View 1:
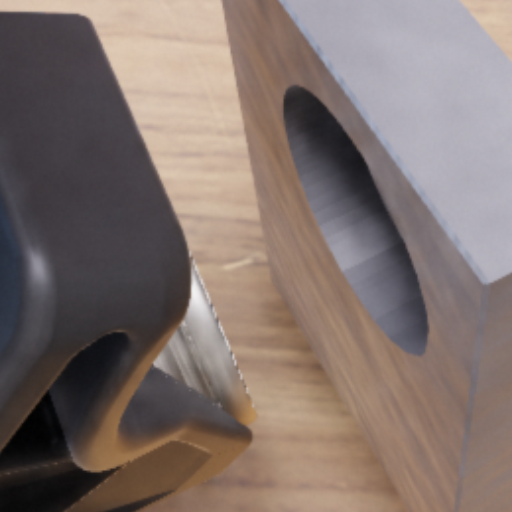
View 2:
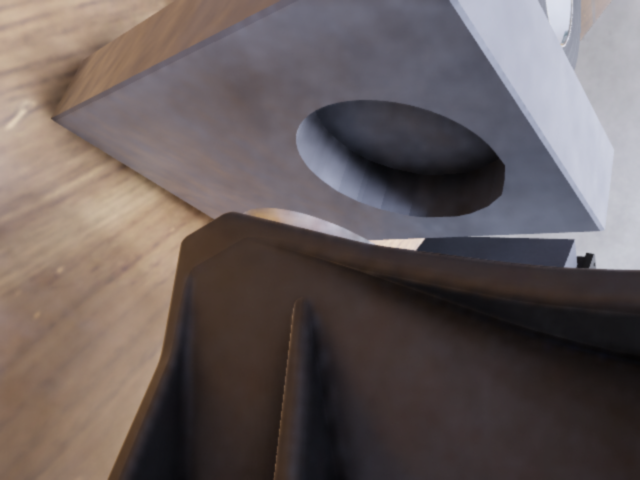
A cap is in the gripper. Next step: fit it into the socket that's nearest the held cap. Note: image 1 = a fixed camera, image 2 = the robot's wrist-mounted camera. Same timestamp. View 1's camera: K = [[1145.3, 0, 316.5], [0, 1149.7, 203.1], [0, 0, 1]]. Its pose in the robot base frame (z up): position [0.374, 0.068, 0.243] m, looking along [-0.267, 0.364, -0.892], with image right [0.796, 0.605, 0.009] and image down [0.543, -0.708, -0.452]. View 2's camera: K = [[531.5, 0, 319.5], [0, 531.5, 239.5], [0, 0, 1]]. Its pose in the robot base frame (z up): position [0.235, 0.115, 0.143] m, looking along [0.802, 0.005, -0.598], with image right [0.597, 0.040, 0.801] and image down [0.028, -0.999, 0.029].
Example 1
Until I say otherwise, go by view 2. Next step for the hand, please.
Swing the cap's back end 7 degrees right, pivoting on its leading end. Move the cap 8 mm right and 3 mm towards the camera. Then guide it straight in.
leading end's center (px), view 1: [208, 297]
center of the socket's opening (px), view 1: [351, 222]
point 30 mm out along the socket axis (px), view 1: [169, 310]
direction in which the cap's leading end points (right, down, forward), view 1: [0.92, -0.38, 0.11]
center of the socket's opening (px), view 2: [396, 168]
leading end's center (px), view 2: [330, 262]
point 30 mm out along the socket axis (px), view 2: [359, 301]
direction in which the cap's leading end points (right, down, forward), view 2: [0.39, -0.85, 0.35]
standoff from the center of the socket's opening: 23 mm
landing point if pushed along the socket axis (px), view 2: [360, 164]
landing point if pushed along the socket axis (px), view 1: [342, 232]
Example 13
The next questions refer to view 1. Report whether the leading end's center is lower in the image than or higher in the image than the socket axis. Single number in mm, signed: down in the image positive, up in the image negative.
1
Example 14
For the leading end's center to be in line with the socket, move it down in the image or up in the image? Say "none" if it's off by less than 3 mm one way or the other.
none
